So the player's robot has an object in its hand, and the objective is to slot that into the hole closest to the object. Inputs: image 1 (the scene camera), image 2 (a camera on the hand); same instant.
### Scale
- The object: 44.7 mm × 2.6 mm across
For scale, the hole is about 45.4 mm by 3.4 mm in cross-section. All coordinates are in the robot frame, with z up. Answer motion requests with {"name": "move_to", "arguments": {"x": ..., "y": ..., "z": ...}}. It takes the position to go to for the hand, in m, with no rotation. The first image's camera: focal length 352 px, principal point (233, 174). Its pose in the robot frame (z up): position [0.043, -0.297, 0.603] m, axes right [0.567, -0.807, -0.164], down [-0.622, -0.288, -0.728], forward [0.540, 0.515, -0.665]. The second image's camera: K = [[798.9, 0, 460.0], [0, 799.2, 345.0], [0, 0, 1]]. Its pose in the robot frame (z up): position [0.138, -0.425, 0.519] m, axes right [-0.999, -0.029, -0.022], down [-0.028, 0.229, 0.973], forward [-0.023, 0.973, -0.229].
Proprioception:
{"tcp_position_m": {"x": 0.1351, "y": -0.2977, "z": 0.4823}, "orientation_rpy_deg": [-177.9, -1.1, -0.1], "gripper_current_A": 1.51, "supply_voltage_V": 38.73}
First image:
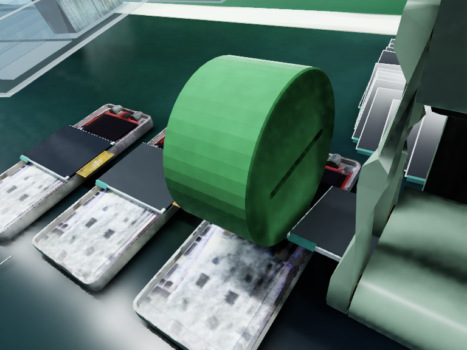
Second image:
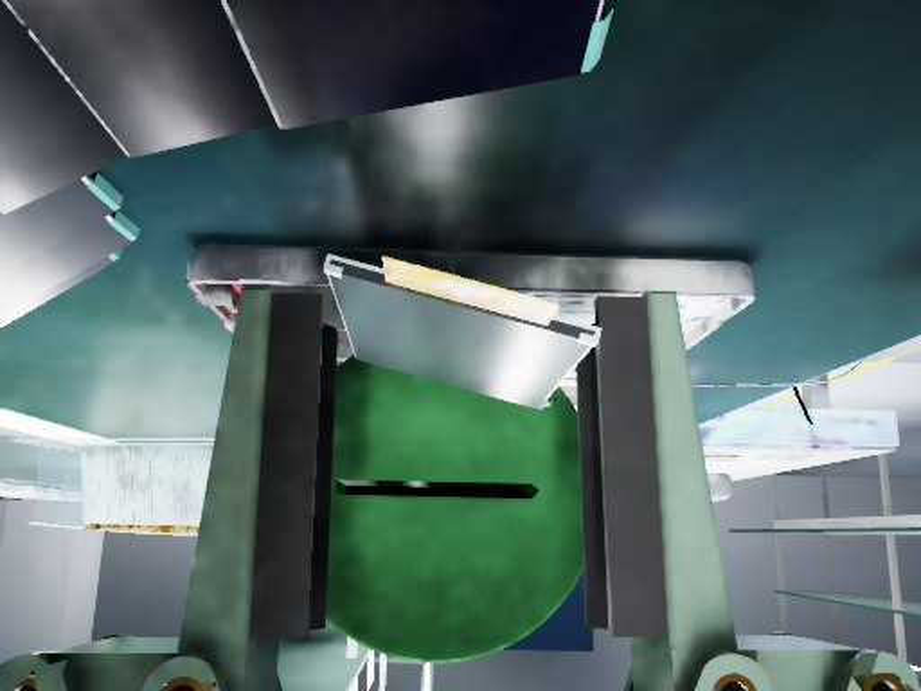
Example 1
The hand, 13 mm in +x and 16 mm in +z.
{"name": "move_to", "arguments": {"x": 0.1481, "y": -0.2977, "z": 0.4983}}
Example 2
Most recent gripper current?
1.51 A
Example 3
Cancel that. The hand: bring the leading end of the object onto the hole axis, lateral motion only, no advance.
{"name": "move_to", "arguments": {"x": 0.1376, "y": -0.2977, "z": 0.5059}}
